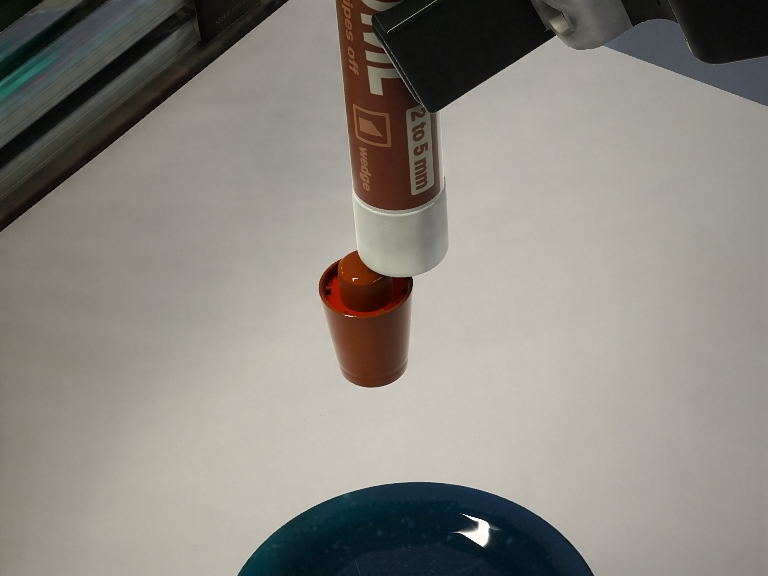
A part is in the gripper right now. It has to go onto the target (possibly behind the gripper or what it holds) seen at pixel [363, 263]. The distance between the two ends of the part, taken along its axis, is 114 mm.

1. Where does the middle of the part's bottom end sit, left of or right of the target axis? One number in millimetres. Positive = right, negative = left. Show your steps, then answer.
Bottom at (403, 246), target at (363, 263)
Gap along the axis ≈ 1.4 mm
Pushed straight on, it lands at (403, 251)
Its miss has a component of 41.1 px right
Scale that way ≈ 5.06 px/mm
Offset = 41.1 / 5.06 = 8.1 mm
=> 8.1
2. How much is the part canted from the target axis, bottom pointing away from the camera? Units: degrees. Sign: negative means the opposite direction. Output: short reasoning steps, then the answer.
If it were straight, the part would be seen about 48° from end-on
It's seen about 47° from end-on
Its rear end leans 48 - 47 = 1° toward the camera, so its bottom points away from the camera
=> 1
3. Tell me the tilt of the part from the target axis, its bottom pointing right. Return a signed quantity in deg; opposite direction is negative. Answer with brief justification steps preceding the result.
Bottom at (403, 246)
30 mm back along its center line: (394, 128)
If it were straight, that would be at (392, 127)
The difference has a component of 1.8 px right
At about 5.36 px/mm, that's 1.8 / 5.36 = 0.3 mm
Its rear end leans asin(0.3 / 30) = 1° that way, so its bottom points left
=> -1
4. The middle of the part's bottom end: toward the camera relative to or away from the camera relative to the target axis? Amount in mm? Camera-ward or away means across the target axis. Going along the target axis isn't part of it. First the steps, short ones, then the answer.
Bottom at (403, 246), target at (363, 263)
Gap along the axis ≈ 1.4 mm
Pushed straight on, it lands at (403, 251)
Its miss has a component of 8.3 px away from the camera
Scale that way ≈ 3.42 px/mm
Offset = 8.3 / 3.42 = 2.4 mm
=> 2.4 mm away
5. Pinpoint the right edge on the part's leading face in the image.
(448, 242)
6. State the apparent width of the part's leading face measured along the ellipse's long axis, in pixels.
92
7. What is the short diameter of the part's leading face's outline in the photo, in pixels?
62
